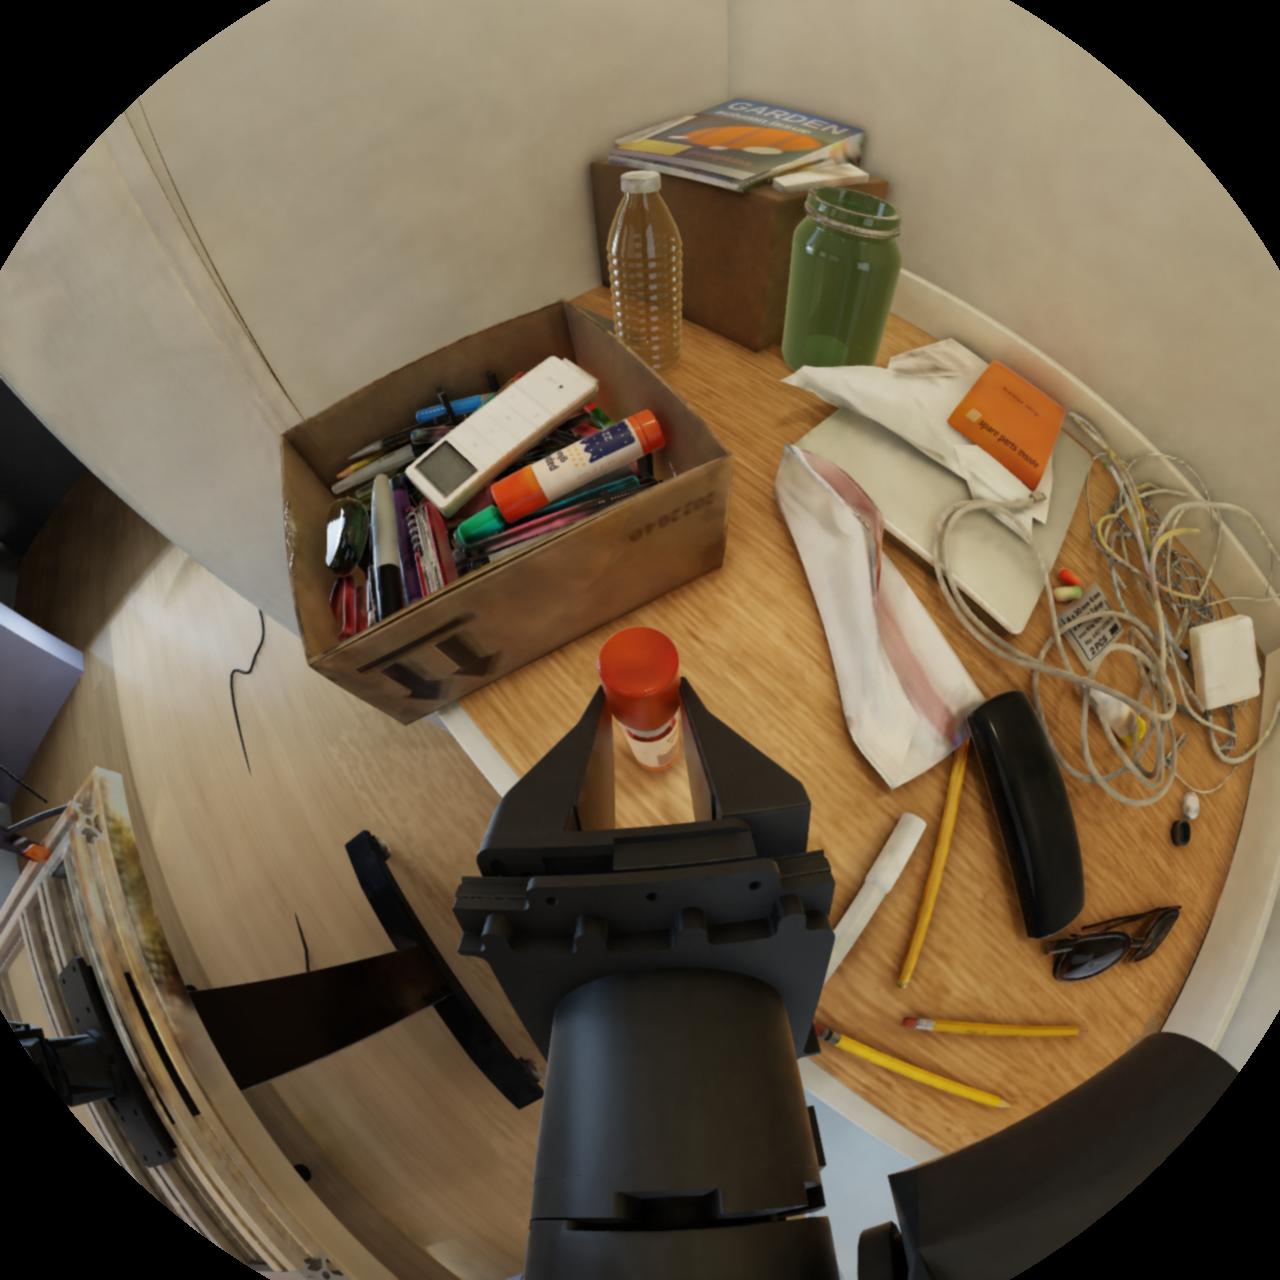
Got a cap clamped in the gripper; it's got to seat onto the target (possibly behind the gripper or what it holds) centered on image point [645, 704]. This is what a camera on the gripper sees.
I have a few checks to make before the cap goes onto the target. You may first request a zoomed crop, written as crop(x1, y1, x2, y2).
crop(550, 630, 690, 770)
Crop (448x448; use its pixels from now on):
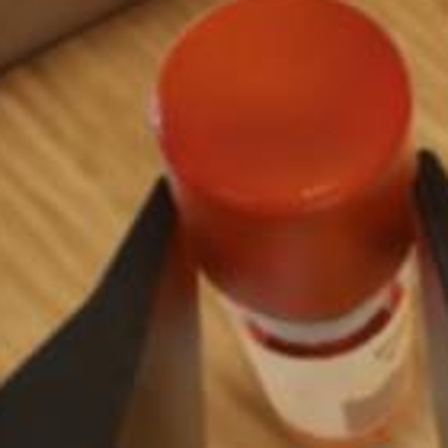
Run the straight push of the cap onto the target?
No. Swing the cap's top 9° nearer to the camera, pivoting on its bottom. Move the cap 0.21 cm further from the camera. Then guide it straight on.
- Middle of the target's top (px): [307, 239]
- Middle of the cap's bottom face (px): [301, 212]
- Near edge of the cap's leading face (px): [320, 320]
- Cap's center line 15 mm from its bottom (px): [293, 151]
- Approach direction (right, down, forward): [0.06, 0.40, 0.91]
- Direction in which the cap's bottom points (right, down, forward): [0.06, 0.53, 0.84]
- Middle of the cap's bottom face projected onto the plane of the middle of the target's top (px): [309, 255]
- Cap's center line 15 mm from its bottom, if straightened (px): [294, 170]
